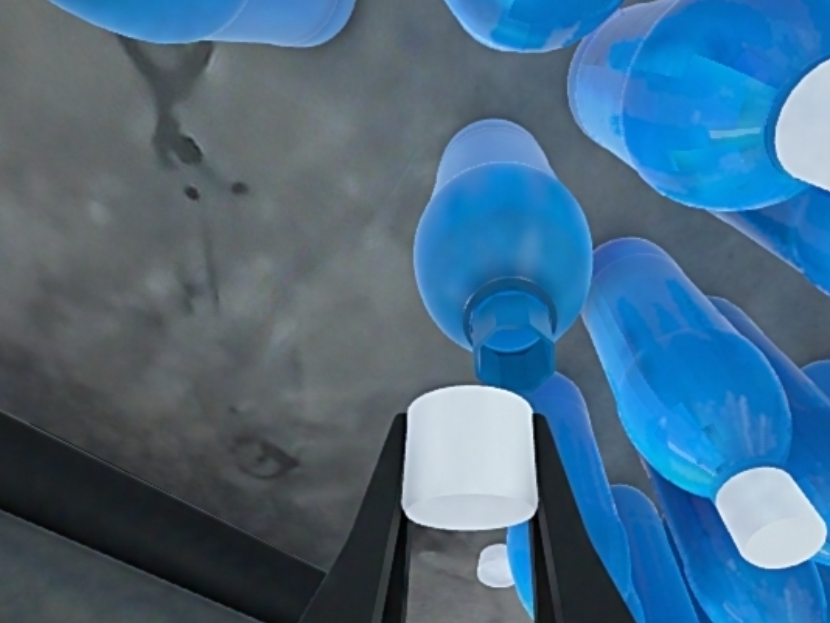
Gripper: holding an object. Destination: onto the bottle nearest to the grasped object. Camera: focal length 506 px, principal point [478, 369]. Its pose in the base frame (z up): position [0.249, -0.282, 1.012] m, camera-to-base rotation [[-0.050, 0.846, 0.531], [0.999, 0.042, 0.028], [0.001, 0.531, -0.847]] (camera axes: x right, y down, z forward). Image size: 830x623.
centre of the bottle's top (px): [514, 360]
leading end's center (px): [470, 416]
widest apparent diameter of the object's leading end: 125 px
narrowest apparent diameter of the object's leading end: 56 px
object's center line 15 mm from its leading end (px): [470, 474]
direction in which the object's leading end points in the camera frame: [-0.01, -0.85, 0.52]
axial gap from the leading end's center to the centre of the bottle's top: 27.3 mm
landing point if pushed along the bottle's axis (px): [471, 359]
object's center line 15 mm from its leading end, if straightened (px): [469, 457]
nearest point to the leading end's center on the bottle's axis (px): [521, 417]
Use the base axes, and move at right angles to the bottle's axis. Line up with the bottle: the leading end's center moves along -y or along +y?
+y
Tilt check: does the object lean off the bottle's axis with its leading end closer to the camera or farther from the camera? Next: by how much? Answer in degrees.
26 degrees closer
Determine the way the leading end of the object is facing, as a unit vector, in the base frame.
[-0.44, -0.03, -0.90]
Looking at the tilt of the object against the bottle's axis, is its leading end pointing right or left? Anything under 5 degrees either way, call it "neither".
neither
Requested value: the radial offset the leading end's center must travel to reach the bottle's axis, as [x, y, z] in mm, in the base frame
[-0.2, 12.6, 0.0]
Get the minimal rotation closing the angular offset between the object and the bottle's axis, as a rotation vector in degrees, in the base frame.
[2, -26, 0]
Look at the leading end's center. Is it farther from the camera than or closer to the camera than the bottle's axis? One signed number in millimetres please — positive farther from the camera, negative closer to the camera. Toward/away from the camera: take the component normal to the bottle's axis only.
-1.1
